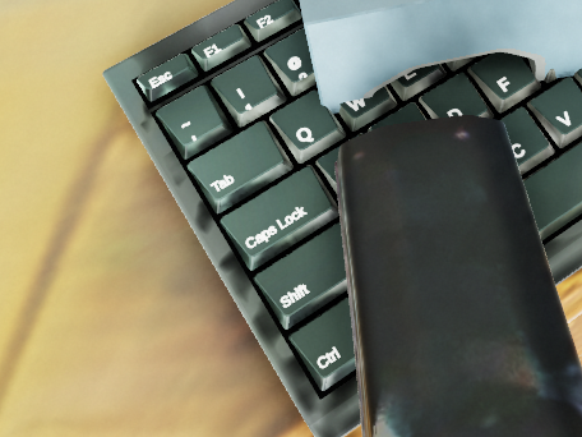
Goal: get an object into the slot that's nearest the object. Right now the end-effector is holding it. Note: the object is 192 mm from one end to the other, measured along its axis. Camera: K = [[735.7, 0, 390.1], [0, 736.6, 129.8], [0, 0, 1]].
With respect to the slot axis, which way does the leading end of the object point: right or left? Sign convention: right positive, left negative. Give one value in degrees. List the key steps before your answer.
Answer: Leading end at [416, 132]
50 mm back along its center line: [443, 278]
If it were straight, that would be at [461, 264]
The difference has a component of 21.8 px left
At about 4.09 px/mm, that's 21.8 / 4.09 = 5.3 mm
Its tail end leans asin(5.3 / 50) = 6° that way, so its leading end points right
Answer: 6

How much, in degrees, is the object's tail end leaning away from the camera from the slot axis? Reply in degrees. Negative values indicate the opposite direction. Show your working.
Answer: Leading end at [416, 132]
50 mm back along its center line: [443, 278]
If it were straight, that would be at [461, 264]
The difference has a component of 7.5 px away from the camera
At about 2.5 px/mm, that's 7.5 / 2.5 = 3.0 mm
Its tail end leans asin(3.0 / 50) = 3° that way, so its leading end points towards the camera
Answer: 3

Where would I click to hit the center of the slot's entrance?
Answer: [450, 85]

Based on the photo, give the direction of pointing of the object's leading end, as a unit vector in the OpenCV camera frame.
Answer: [-0.11, -0.71, 0.69]

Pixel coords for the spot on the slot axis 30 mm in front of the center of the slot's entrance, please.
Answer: [476, 148]

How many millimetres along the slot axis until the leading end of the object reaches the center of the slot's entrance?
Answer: 19.3 mm

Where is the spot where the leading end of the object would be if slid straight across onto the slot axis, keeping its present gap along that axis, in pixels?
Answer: [466, 124]

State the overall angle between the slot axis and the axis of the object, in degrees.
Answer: 7
